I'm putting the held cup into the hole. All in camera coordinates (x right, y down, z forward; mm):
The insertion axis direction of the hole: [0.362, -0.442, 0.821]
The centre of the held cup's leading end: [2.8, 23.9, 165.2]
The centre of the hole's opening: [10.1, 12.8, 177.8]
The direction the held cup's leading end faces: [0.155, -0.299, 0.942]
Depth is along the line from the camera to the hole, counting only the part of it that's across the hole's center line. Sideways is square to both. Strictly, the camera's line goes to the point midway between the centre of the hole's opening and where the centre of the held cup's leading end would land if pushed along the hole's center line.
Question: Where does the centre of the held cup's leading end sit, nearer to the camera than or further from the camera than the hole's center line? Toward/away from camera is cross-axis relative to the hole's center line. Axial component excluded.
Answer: Further
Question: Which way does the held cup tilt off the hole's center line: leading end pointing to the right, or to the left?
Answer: Left
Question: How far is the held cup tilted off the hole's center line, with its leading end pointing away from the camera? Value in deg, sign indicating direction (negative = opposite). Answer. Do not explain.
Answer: 15
